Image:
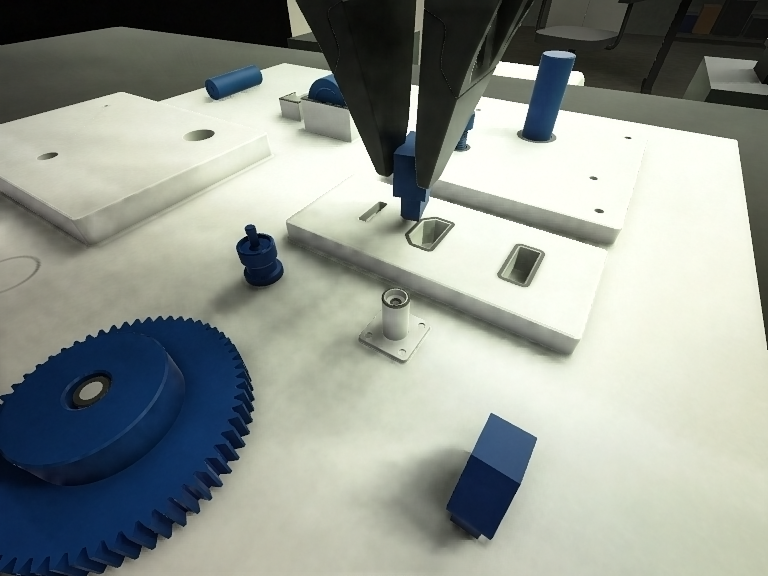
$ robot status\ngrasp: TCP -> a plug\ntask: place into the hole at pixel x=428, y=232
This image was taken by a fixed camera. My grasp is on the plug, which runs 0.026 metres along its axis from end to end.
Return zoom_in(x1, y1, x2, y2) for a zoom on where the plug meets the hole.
zoom_in(340, 150, 470, 280)
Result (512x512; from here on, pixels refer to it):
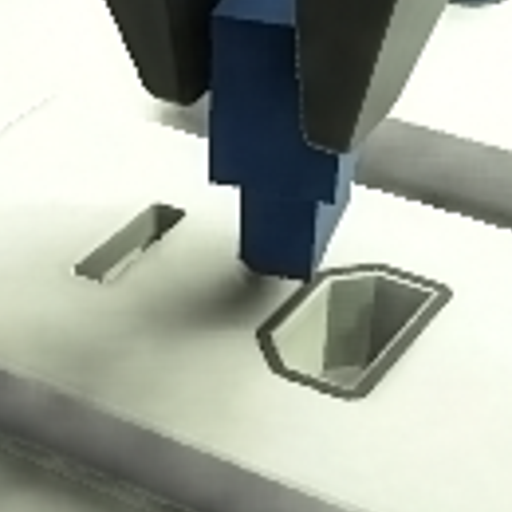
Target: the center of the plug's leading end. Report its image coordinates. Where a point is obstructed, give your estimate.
(293, 232)
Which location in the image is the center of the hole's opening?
(349, 323)
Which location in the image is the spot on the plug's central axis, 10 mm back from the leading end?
(299, 142)
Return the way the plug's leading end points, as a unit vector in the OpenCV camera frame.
[0.00, 0.72, 0.70]
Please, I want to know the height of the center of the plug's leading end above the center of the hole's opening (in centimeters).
0.55
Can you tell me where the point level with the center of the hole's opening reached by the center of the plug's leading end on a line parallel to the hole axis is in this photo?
(290, 278)
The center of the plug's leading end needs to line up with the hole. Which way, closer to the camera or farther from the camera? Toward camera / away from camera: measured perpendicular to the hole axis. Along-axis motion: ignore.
Closer
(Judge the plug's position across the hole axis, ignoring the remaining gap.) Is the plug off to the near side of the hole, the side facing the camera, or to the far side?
far
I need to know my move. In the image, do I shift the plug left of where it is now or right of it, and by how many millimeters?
Right of it, 6.2 mm
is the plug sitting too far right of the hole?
no
